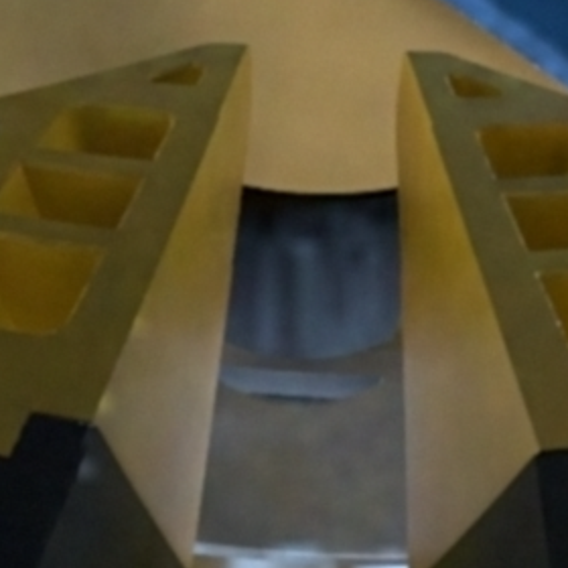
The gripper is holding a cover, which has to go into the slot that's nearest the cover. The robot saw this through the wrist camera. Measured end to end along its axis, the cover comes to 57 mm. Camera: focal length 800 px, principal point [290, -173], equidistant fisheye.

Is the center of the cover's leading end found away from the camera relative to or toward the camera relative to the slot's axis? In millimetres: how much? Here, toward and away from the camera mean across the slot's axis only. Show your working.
Leading end at [291, 343], slot at [290, 387]
Gap along the axis ≈ 23.6 mm
Pushed straight in, it lands at [290, 377]
Its miss has a component of 9.1 px away from the camera
Scale that way ≈ 4.35 px/mm
Offset = 9.1 / 4.35 = 2.1 mm
So: Away, 2.1 mm
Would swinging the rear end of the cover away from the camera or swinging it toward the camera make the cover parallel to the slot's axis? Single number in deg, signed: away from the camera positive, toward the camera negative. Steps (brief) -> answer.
If it were straight, the cover would be seen about 19° from end-on
It's seen about 20° from end-on
Its rear end leans 20 - 19 = 1° away from the camera, so its leading end points toward the camera
So: -1
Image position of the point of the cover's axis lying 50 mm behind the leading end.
[299, 220]
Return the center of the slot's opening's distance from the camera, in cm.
17.7 cm
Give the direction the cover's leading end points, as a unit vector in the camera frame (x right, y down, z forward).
[-0.02, 0.83, 0.55]
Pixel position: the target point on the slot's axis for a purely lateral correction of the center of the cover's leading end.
[292, 354]
